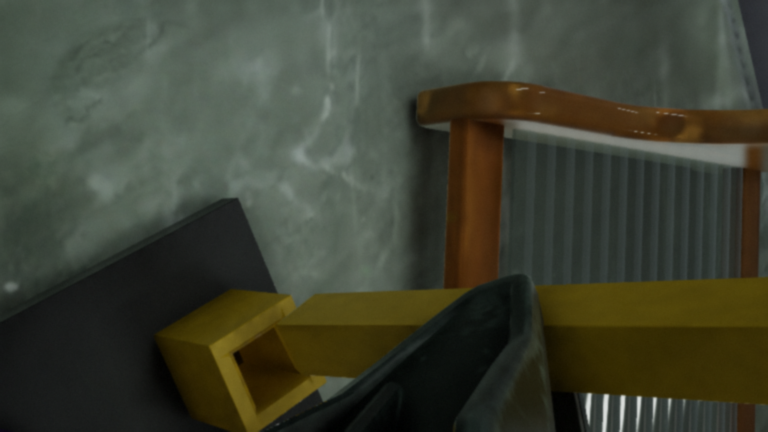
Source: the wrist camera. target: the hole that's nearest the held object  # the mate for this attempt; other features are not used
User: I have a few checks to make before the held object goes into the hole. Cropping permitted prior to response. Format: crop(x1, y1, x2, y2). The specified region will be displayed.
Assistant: crop(190, 170, 440, 420)
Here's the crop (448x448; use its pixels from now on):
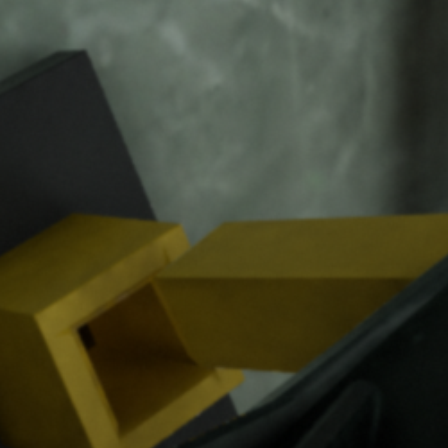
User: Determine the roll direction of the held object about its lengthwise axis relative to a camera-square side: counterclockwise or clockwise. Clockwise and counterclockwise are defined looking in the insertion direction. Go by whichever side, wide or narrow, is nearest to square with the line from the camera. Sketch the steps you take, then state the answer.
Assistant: Across its leading end, its midline runs from [178, 252] to [220, 334]
Square to the camera, that would run from [200, 244] to [198, 342]
So it's rolled about 34° counterclockwise
=> Counterclockwise
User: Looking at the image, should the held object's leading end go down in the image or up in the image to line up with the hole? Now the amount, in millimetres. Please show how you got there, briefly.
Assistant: Leading end at [199, 293], hole at [145, 349]
Gap along the axis ≈ 12.2 mm
Pushed straight in, it lands at [150, 285]
Its miss has a component of 63.6 px up in the image
Scale that way ≈ 7.28 px/mm
Offset = 63.6 / 7.28 = 8.7 mm
=> 8.7 mm down
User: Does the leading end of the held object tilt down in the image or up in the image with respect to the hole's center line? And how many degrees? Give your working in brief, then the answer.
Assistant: Leading end at [199, 293]
30 mm back along its center line: [354, 295]
If it were straight, that would be at [340, 315]
The difference has a component of 22.2 px up in the image
At about 8.4 px/mm, that's 22.2 / 8.4 = 2.6 mm
Its rear end leans asin(2.6 / 30) = 5° that way, so its leading end points down in the image
=> 5° down
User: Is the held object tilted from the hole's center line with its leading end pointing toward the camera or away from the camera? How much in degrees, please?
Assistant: 3° toward
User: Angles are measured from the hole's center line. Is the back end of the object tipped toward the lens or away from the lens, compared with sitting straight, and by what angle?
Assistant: Away from the lens, 3°
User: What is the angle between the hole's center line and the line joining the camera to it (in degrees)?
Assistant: 33
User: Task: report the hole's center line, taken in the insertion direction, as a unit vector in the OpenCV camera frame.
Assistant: [-0.63, 0.01, 0.77]
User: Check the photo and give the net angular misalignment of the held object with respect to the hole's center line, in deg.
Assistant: 6
